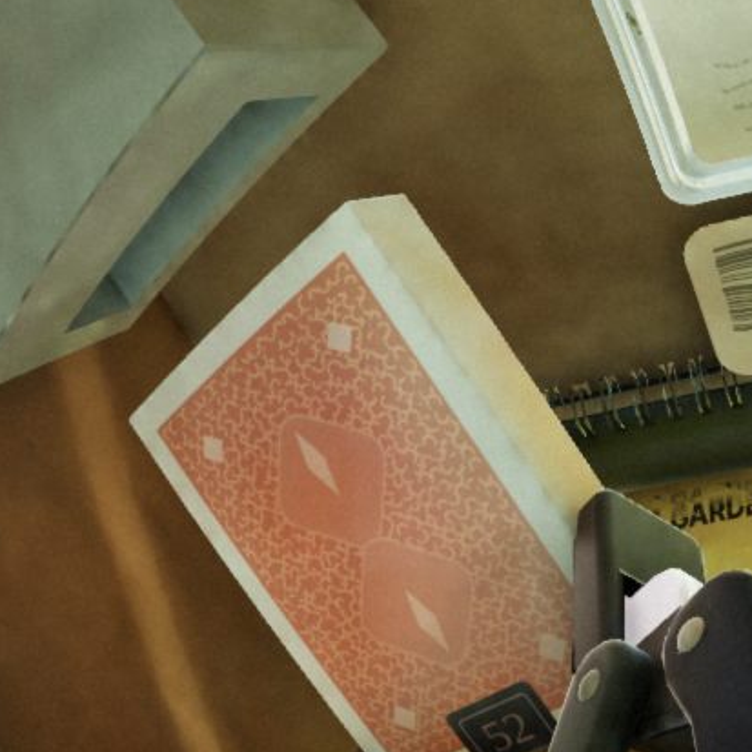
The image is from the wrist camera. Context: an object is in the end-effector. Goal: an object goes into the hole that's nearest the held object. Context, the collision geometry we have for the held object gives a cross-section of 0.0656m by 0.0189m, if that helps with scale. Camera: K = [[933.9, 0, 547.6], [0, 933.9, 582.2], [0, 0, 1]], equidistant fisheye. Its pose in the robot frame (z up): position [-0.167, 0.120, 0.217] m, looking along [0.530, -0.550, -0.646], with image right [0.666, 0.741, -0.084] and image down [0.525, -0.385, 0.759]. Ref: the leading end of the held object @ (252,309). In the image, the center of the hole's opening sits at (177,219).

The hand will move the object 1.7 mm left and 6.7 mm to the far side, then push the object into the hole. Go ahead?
No. Turn the object 3 deg counterclockwise, as seen from its tail end. Then make that move, and push it straight in.
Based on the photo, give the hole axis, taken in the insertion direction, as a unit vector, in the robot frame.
[-0.91, 0.00, -0.42]
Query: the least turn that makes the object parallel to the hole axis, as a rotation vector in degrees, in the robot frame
[0, 2, 0]
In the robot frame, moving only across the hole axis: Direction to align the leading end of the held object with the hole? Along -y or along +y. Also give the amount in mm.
-y, 5.5 mm
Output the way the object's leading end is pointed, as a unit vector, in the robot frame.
[-0.89, 0.00, -0.45]
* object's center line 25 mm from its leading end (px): (329,423)
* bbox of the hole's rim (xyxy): [61, 95, 320, 335]
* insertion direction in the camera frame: [-0.57, -0.79, -0.21]
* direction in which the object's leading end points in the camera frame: [-0.55, -0.81, -0.19]
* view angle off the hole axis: 71 deg
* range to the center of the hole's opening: 18.3 cm
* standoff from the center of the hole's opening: 24.7 mm
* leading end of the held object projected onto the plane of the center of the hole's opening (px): (178,204)
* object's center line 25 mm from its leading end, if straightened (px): (332,421)
